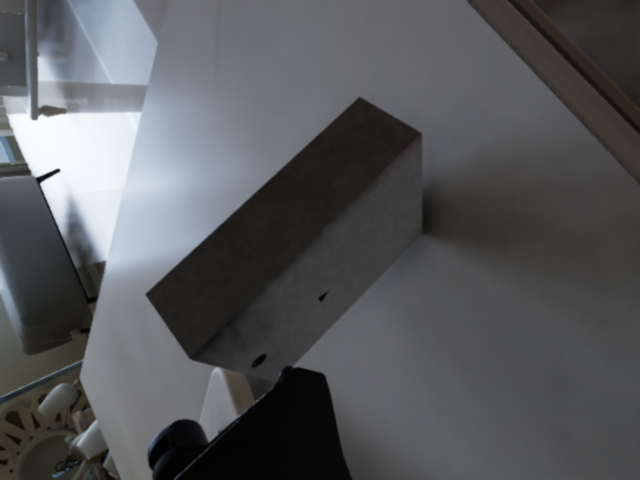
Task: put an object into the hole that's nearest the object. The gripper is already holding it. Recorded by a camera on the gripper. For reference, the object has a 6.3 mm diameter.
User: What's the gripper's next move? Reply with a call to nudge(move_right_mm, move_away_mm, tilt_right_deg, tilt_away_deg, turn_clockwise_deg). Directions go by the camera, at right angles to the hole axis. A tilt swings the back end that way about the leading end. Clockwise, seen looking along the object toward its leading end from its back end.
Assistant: nudge(-4.5, 2.4, -1, -8, 0)
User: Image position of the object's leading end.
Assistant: (283, 370)
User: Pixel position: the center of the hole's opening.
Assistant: (259, 361)
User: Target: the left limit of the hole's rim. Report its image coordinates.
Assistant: (251, 367)
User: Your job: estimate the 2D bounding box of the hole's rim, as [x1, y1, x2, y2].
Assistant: [251, 353, 266, 368]
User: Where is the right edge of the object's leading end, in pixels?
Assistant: (289, 363)
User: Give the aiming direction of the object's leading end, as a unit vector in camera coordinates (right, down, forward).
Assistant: [-0.68, -0.64, 0.34]
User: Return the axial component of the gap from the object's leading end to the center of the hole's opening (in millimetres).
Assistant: 9.5
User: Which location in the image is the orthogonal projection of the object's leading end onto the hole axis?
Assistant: (274, 380)
